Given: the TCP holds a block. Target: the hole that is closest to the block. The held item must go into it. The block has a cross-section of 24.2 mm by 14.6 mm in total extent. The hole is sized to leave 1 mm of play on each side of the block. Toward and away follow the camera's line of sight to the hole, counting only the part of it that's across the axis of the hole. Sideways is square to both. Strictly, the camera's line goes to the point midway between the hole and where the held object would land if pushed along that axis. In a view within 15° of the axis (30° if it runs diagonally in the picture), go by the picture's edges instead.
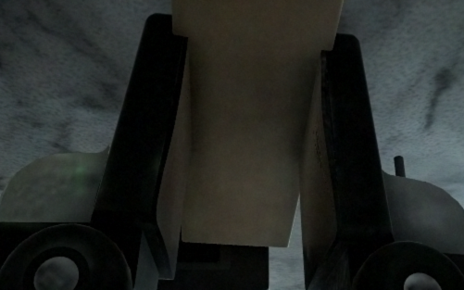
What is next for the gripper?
Tilt the block's back end 16° to the left and 17° nearer to the camera, pivoting on its leading end. Move the block 16 mm to the left and 9 mm further from the camera. Then guide it straight in.
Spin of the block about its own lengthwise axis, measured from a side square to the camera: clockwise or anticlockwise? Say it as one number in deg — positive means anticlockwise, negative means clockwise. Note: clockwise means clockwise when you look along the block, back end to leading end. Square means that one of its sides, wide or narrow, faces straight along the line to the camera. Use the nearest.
2
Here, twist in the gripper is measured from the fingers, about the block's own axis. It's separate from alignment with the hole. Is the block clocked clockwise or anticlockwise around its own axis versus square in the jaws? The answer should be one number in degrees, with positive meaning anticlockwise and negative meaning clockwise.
0
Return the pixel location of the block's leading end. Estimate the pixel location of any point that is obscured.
x=236, y=221
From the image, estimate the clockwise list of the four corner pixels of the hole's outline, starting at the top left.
x=125, y=202, x=222, y=201, x=219, y=262, x=116, y=262
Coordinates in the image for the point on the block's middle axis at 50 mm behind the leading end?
x=255, y=12
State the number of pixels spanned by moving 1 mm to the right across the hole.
3.9
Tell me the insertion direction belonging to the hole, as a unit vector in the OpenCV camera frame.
[0.01, 0.42, 0.91]
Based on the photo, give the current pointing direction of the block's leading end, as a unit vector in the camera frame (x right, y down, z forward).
[-0.10, 0.73, 0.68]
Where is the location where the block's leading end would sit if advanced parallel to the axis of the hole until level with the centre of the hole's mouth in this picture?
x=239, y=235
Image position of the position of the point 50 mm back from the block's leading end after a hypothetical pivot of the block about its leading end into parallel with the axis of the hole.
x=208, y=94
